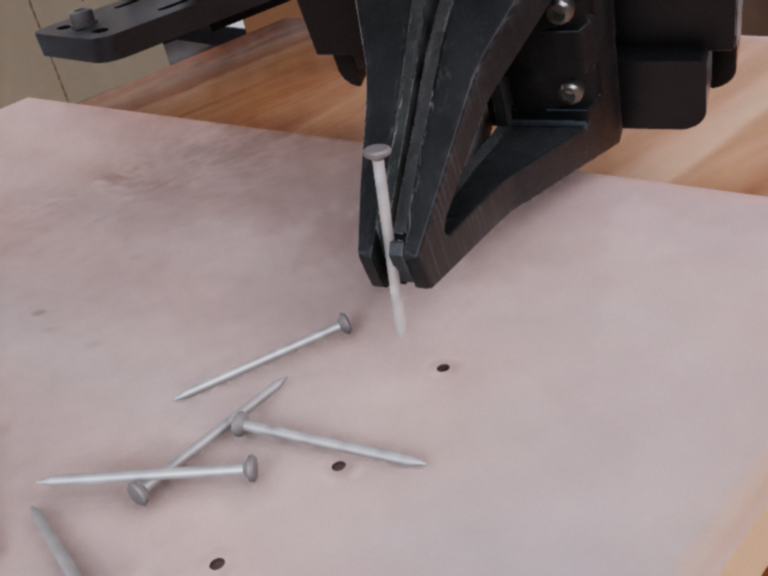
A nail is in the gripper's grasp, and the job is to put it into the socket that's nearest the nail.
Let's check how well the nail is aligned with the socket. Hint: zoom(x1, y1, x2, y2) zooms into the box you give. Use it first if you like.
zoom(300, 220, 540, 460)
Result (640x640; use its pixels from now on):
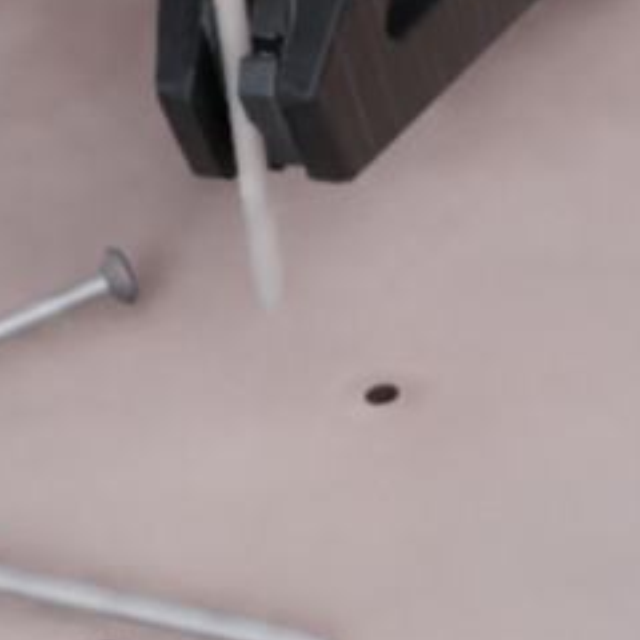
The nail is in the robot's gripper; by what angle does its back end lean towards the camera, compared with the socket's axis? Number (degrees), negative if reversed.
+0.4
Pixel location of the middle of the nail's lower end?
(273, 324)
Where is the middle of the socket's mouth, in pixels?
(381, 394)
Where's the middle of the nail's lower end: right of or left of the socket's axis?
Left
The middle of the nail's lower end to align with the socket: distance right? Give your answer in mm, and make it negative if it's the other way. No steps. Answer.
+6.3
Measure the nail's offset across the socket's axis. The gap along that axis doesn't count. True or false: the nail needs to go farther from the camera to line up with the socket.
False
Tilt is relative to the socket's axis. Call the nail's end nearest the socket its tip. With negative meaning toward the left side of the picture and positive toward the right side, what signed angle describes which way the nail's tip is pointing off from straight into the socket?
-4.7°
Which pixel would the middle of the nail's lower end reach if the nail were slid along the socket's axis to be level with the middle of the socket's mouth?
(293, 406)
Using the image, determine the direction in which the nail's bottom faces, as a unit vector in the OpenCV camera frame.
[0.12, 0.86, 0.49]
